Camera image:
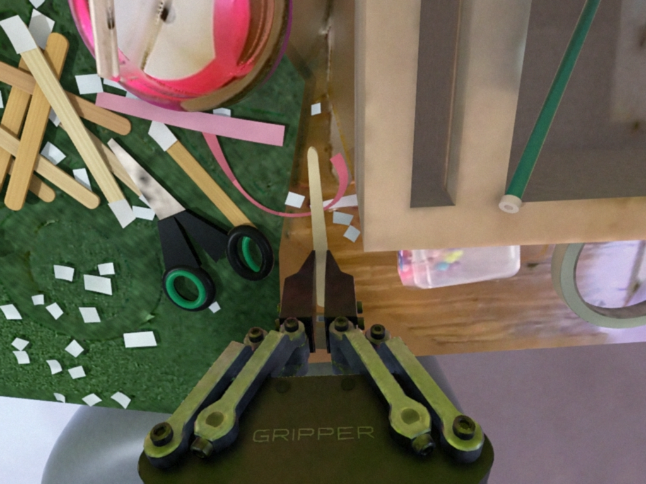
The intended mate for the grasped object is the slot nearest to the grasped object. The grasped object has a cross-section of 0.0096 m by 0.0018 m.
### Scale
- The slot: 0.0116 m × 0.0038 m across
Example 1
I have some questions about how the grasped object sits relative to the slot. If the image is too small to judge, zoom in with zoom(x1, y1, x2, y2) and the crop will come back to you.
zoom(290, 260, 390, 360)
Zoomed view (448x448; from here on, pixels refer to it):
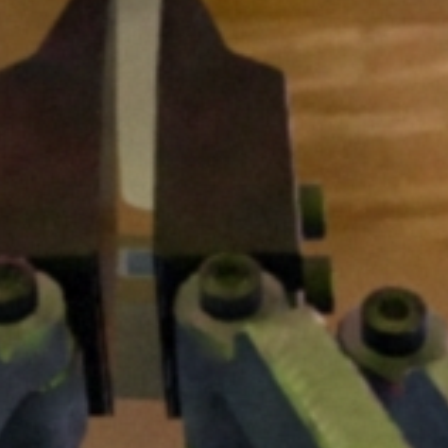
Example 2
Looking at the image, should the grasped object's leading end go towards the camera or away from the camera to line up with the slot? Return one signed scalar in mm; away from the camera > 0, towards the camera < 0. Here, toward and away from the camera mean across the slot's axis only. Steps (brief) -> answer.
Leading end at (159, 205), slot at (164, 264)
Gap along the axis ≈ 13.6 mm
Pushed straight in, it lands at (163, 252)
Its miss has a component of 12.0 px away from the camera
Scale that way ≈ 6.41 px/mm
Offset = 12.0 / 6.41 = 1.9 mm
Answer: -1.9
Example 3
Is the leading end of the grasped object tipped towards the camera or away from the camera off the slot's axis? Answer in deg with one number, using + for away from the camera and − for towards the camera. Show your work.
If it were straight, the grasped object would be seen about 29° from end-on
It's seen about 35° from end-on
Its rear end leans 35 - 29 = 6° away from the camera, so its leading end points towards the camera
Answer: -6
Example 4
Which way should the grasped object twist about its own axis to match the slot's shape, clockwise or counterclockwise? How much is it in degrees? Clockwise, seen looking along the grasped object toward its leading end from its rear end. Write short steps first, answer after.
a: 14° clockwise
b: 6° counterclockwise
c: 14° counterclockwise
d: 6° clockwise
Across its leading end, its midline runs from (131, 206) to (186, 204)
Matched to the slot, that would run from (131, 204) to (186, 206)
So it's rolled about 6° counterclockwise
Answer: d
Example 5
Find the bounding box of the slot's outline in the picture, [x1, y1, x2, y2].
[122, 250, 206, 278]
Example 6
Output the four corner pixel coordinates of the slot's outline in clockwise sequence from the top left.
(124, 250), (206, 254), (204, 278), (122, 274)
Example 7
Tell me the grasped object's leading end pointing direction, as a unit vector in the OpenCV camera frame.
[0.05, 0.70, 0.72]
